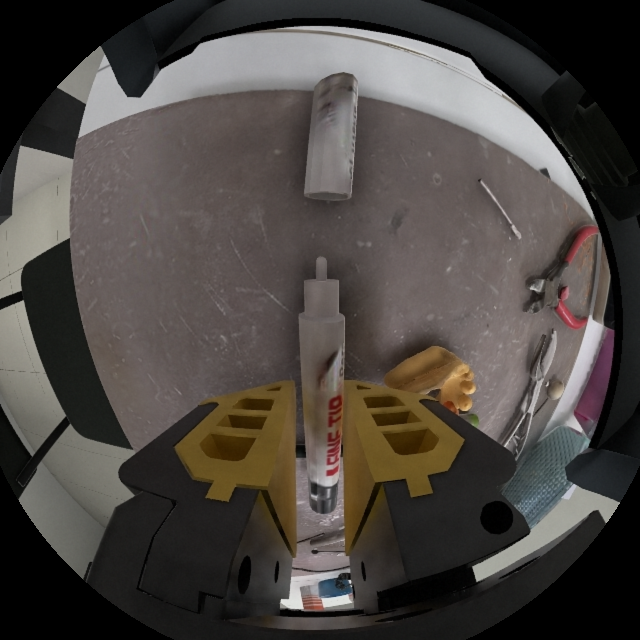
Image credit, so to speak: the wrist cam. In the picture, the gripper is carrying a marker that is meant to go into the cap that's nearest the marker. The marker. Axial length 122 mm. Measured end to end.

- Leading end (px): (321, 256)
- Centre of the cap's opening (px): (327, 196)
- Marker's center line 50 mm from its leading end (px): (322, 397)
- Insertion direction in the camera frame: [0.08, -0.95, -0.32]
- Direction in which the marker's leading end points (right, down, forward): [-0.01, -0.97, -0.25]
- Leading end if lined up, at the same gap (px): (322, 255)
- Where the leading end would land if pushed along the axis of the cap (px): (326, 194)

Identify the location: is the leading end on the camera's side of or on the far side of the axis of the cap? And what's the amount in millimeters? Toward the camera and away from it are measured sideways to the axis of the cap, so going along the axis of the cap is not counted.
Camera's side, 3 mm

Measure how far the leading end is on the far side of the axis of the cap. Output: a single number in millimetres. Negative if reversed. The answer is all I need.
-3

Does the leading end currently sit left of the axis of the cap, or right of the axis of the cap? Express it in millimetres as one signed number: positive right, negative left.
0

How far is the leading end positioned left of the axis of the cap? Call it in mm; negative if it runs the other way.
0

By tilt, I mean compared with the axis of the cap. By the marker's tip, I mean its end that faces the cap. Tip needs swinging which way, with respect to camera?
Toward the camera.

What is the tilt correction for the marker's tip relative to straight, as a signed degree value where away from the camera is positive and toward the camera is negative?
-4°

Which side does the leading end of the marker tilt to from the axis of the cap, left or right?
Left

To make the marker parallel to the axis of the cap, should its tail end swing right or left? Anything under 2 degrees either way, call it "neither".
Left
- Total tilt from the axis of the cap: 7 degrees
